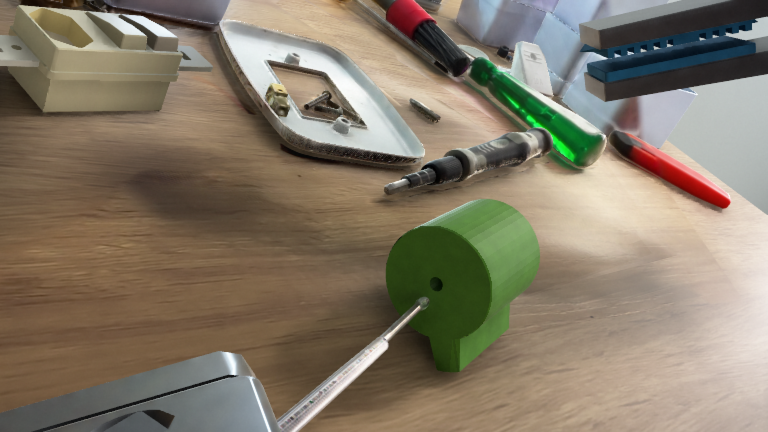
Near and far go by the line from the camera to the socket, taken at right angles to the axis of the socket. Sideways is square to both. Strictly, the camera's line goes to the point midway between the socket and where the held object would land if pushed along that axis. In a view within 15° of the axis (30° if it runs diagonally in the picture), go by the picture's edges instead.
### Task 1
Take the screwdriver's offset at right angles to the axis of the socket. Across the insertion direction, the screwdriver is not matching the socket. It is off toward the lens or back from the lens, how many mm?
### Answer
Back from the lens, 7 mm.
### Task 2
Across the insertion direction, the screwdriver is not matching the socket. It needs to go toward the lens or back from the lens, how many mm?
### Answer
Toward the lens, 7 mm.
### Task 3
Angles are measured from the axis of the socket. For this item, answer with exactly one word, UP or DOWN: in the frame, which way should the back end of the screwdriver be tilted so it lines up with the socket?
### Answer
UP
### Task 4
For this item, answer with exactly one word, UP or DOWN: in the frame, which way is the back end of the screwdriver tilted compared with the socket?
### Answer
DOWN
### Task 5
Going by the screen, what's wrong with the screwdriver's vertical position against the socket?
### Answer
It's low
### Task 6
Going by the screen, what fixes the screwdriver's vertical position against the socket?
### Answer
Bring it higher
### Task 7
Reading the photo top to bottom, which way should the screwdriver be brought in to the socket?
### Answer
Toward the top
